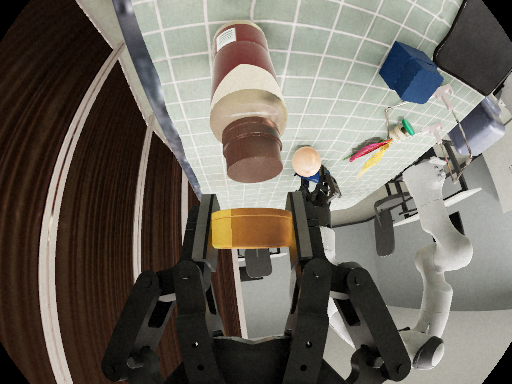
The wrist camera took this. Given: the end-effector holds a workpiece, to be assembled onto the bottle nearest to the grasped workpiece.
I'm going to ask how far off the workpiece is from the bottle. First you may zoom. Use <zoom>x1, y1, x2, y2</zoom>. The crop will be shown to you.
<zoom>150, 40, 360, 250</zoom>
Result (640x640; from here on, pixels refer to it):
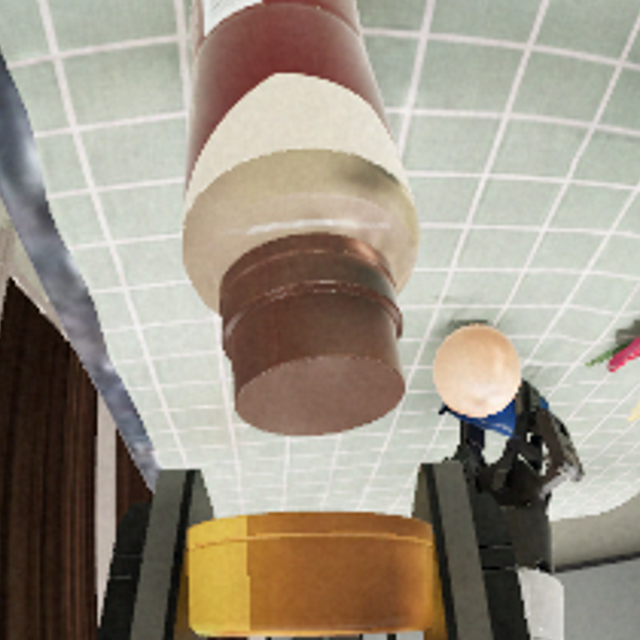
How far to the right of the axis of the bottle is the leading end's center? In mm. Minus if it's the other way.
-5
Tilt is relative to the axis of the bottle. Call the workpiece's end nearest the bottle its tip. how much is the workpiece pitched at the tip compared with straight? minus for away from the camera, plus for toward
+6.0°
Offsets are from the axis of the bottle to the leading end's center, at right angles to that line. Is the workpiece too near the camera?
Yes
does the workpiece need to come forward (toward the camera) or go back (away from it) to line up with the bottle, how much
back, 12 mm
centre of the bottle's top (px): (320, 402)
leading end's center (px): (310, 533)
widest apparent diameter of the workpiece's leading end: 243 px
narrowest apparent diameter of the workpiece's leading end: 39 px
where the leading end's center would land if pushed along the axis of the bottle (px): (292, 376)
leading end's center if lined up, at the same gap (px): (339, 546)
